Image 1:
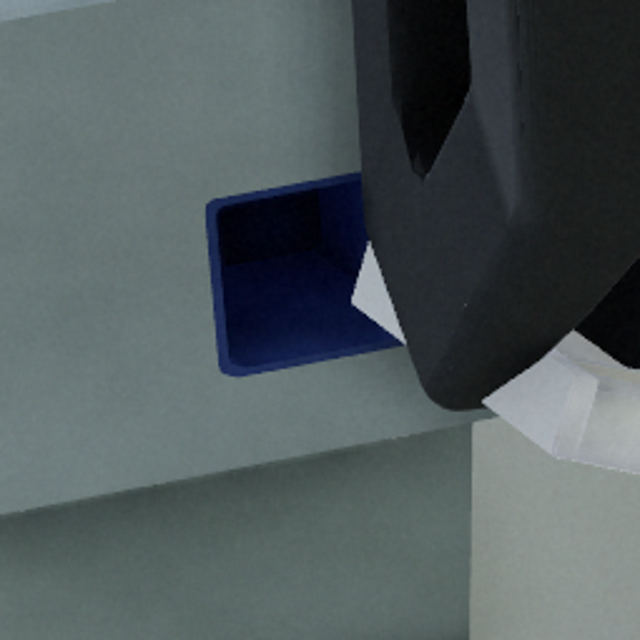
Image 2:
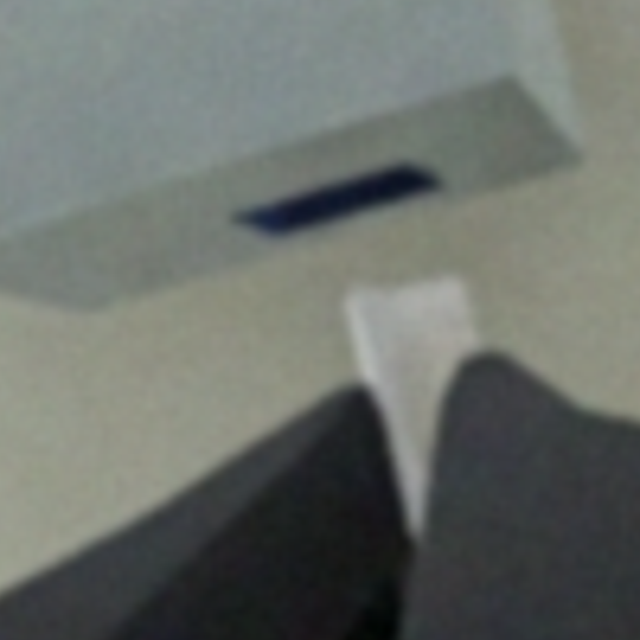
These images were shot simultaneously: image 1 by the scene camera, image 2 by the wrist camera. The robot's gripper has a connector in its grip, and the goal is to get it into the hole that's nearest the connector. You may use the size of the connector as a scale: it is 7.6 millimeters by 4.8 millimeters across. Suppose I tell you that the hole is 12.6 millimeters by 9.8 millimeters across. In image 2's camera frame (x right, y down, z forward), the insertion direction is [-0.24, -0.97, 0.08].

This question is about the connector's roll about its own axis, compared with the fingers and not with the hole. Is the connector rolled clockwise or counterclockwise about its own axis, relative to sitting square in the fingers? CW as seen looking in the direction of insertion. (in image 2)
Clockwise
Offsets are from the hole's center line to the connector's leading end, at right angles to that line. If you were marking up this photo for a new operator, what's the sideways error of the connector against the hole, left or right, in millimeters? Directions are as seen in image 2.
Right, 2.8 mm
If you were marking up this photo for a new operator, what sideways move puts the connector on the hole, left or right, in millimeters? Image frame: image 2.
Left, 2.8 mm
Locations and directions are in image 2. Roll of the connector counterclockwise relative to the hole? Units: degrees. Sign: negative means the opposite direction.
-22
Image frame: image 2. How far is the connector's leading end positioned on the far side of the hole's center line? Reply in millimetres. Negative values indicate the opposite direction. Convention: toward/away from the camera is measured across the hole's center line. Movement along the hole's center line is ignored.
-1.6
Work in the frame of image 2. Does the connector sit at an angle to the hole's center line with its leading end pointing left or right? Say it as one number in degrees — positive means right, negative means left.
0
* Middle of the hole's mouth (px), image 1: (326, 269)
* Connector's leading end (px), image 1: (420, 277)
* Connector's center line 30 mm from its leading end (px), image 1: (619, 424)
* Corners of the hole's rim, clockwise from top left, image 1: (215, 207), (422, 168), (436, 331), (229, 371)
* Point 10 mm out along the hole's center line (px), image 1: (388, 315)
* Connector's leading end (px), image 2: (402, 283)
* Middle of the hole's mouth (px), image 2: (341, 201)
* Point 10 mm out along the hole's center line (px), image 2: (373, 336)
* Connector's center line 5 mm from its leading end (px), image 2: (419, 353)
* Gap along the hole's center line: 7.1 mm
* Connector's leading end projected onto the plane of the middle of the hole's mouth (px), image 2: (378, 186)
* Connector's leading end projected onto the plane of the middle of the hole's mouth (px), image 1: (376, 245)
